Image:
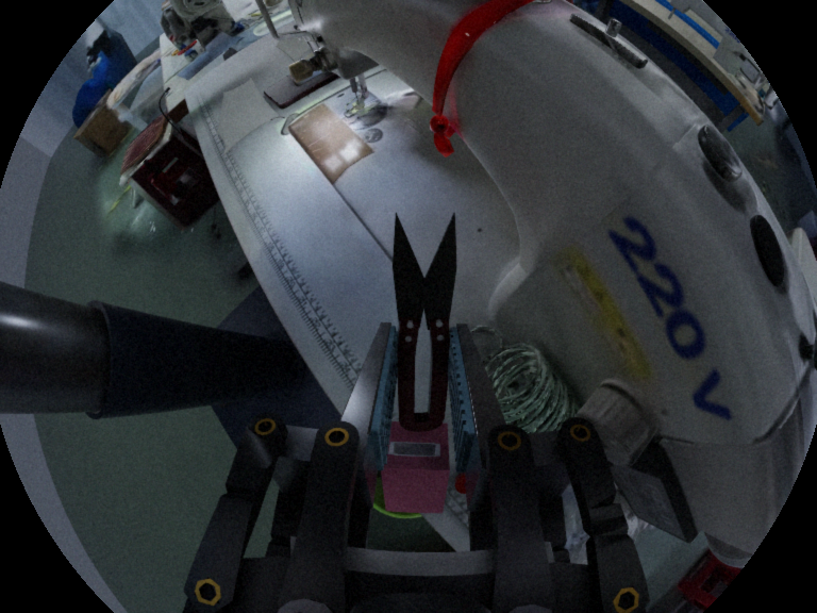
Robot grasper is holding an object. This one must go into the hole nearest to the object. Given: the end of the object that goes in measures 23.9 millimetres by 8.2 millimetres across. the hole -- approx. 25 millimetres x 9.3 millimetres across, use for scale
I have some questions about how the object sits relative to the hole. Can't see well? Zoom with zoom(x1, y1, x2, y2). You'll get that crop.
zoom(340, 280, 580, 520)
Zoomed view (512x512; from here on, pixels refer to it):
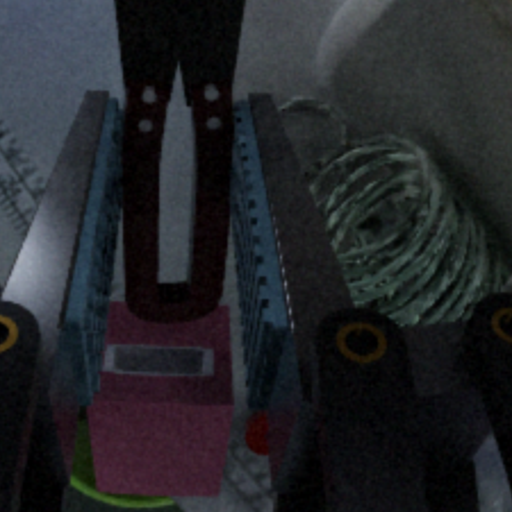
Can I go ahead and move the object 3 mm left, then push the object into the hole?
No. Swing the object's tail end 3° away from the camera, pivoting on its leading end. Turn it 7° clockwise, as seen from its tail end. Then make that move, and guide it straight in.
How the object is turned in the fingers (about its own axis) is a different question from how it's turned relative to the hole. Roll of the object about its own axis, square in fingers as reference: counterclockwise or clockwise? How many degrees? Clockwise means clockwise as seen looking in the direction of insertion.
Counterclockwise, 6°
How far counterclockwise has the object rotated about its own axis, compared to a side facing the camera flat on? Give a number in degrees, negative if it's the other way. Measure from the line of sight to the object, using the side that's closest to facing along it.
6
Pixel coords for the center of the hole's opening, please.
(158,360)
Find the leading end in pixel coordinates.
(172,312)
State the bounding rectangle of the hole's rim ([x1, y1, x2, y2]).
[112, 346, 203, 374]
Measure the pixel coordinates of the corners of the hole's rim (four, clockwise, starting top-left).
(115,346), (203,349), (203,374), (112,370)
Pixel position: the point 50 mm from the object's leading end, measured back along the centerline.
(176,155)
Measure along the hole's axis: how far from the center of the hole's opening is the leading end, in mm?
20 mm
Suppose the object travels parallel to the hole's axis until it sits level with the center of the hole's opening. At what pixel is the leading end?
(170,360)
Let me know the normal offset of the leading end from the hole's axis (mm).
3 mm
